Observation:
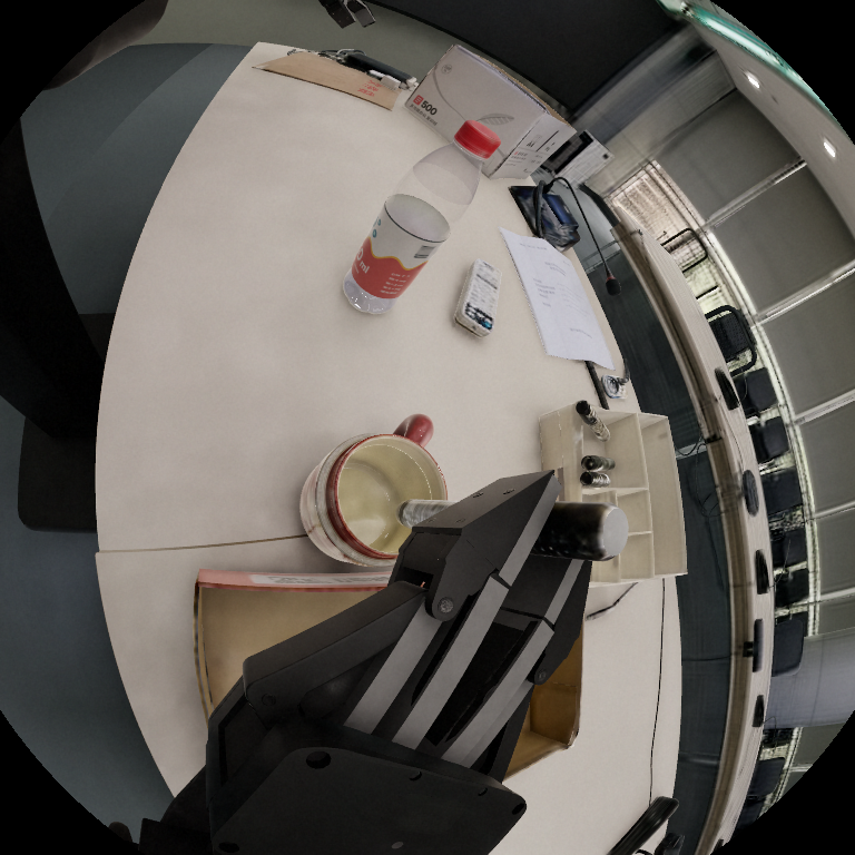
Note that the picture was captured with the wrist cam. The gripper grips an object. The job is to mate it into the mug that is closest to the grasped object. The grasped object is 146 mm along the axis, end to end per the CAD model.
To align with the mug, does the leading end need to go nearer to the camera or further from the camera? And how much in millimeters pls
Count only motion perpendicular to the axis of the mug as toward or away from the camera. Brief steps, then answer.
Leading end at [406, 513], mug at [395, 494]
Gap along the axis ≈ 2.5 mm
Pushed straight in, it lands at [404, 513]
Its miss has a component of 3.1 px further from the camera
Scale that way ≈ 1.44 px/mm
Offset = 3.1 / 1.44 = 2.2 mm
Final answer: Nearer, 2.2 mm

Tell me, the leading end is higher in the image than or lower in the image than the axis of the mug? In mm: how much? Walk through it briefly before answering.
Leading end at [406, 513], mug at [395, 494]
Gap along the axis ≈ 2.5 mm
Pushed straight in, it lands at [404, 513]
Its miss has a component of 21.1 px toward the bottom of the picture
Scale that way ≈ 1.61 px/mm
Offset = 21.1 / 1.61 = 13.1 mm
Final answer: Lower, 13.1 mm

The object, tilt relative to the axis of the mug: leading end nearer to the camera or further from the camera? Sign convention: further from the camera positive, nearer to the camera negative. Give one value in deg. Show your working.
Leading end at [406, 513]
50 mm back along its center line: [445, 518]
If it were straight, that would be at [450, 502]
The difference has a component of 8.8 px nearer to the camera
At about 1.7 px/mm, that's 8.8 / 1.7 = 5.2 mm
Its tail end leans asin(5.2 / 50) = 6° that way, so its leading end points further from the camera
Final answer: +6
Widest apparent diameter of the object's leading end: 25 px
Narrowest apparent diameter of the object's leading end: 23 px
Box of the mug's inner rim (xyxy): [338, 437, 445, 553]
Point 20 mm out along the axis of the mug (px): [409, 488]
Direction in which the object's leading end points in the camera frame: [-0.44, 0.17, 0.88]
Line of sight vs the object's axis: 23 degrees
